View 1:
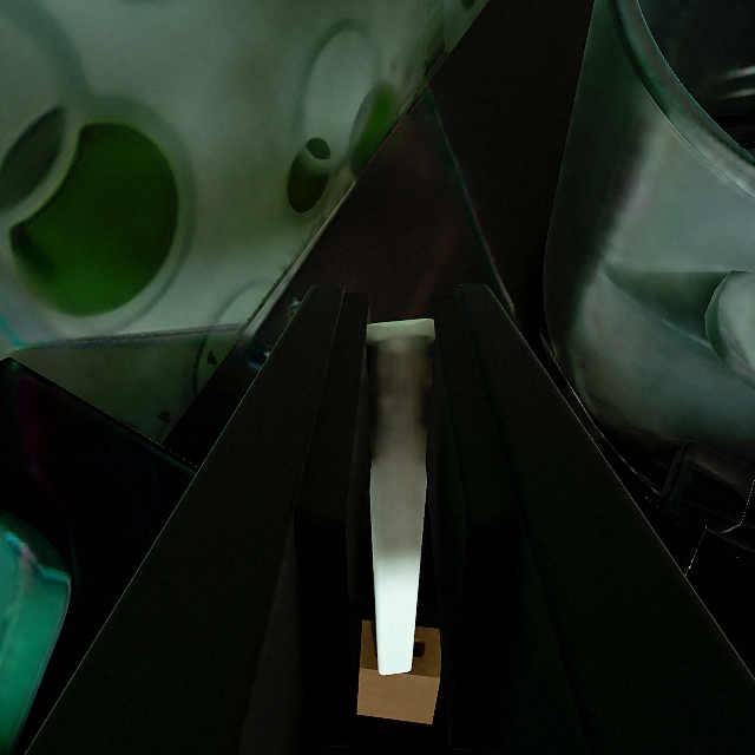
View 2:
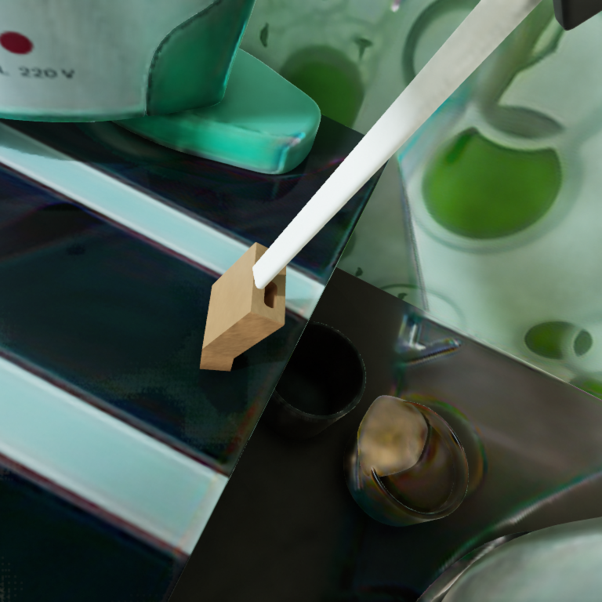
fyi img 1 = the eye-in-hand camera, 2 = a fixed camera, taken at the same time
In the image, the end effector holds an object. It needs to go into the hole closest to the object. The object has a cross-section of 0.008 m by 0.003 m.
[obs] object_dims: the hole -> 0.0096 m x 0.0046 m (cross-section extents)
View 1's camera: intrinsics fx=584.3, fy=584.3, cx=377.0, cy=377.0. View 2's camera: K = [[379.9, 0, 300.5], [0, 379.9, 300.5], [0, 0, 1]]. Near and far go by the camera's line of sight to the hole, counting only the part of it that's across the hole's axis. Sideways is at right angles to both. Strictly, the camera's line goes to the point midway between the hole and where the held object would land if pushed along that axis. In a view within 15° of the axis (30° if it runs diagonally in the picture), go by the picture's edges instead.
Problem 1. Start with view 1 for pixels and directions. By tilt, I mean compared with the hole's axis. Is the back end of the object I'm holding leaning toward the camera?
Yes.
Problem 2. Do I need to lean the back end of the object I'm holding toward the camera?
No.
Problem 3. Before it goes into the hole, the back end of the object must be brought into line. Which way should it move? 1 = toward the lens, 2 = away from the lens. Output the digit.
2
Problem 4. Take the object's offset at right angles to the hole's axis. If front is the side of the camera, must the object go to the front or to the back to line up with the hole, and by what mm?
To the back, 6.1 mm.
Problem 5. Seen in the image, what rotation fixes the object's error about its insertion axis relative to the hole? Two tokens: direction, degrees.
clockwise 14.0
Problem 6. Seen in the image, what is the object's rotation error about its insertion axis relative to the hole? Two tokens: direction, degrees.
anticlockwise 14.0
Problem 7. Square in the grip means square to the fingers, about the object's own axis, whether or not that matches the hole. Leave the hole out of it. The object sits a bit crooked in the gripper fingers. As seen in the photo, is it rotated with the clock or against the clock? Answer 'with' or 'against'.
against
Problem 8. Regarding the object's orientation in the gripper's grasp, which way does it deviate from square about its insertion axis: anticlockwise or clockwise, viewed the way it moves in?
Anticlockwise
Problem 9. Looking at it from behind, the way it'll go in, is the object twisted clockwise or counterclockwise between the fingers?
counterclockwise
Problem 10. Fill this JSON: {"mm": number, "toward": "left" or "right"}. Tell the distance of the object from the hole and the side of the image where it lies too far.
{"mm": 2.4, "toward": "left"}
